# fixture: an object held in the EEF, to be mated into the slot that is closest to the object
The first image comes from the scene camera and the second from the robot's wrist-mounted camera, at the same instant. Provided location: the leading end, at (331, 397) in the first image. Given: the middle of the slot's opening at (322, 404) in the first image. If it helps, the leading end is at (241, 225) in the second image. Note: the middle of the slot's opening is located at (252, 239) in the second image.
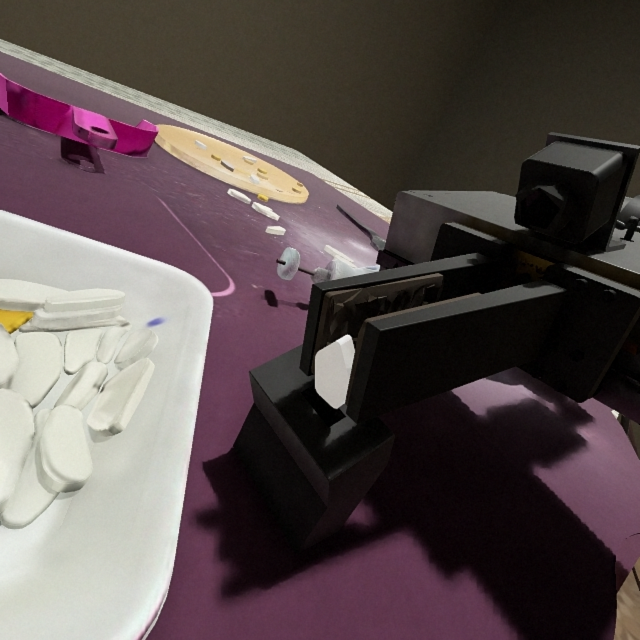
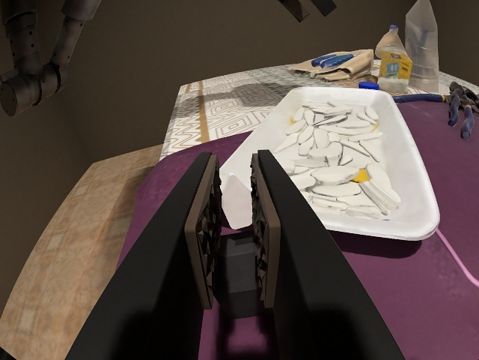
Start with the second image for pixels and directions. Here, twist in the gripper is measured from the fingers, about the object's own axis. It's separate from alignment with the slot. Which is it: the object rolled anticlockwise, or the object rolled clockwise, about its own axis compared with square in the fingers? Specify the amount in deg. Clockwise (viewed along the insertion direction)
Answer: 9° anticlockwise

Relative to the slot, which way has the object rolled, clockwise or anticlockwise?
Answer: anticlockwise

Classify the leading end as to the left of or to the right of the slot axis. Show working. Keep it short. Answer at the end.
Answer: Leading end at (241, 225), slot at (252, 239)
Gap along the axis ≈ 6.9 mm
Pushed straight in, it lands at (244, 241)
Its miss has a component of 8.1 px to the left
Scale that way ≈ 2.49 px/mm
Offset = 8.1 / 2.49 = 3.3 mm
=> left

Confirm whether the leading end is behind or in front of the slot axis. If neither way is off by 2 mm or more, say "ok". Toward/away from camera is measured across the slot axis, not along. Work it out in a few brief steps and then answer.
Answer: The second image: leading end at (241, 225), slot at (252, 239)
The first image: leading end at (331, 397), slot at (322, 404)
Let g be the gap along the axis, d the offset away from the second image's camera, and s the offset to the right in the second image
s ≈ -3.2 mm
In the second image it looks 6.3 mm out along the axis: 0.93 g + 0.38 d + 0.01 s = 6.3
In the first image it looks 2.1 mm across the axis (right is positive): -0.77 d - 0.64 s = 2.1
Solving: g = 6.8 mm, d = -0.1 mm
=> ok

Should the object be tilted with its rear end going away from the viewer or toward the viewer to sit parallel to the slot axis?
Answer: away

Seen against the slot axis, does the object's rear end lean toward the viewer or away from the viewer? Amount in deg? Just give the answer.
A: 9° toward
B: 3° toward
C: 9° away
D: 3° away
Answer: A
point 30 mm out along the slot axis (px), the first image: (325, 331)
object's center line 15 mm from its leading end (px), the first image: (339, 357)
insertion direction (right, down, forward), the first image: [-0.01, 0.71, 0.70]
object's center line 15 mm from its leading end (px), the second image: (235, 189)
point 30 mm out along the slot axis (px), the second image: (238, 166)
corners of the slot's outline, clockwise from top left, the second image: (235, 239), (268, 233), (270, 239), (235, 245)
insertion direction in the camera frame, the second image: [0.19, 0.98, 0.11]
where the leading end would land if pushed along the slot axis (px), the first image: (330, 411)

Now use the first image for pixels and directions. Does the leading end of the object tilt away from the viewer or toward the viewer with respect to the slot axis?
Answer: toward

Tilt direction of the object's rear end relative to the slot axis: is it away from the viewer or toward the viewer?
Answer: away
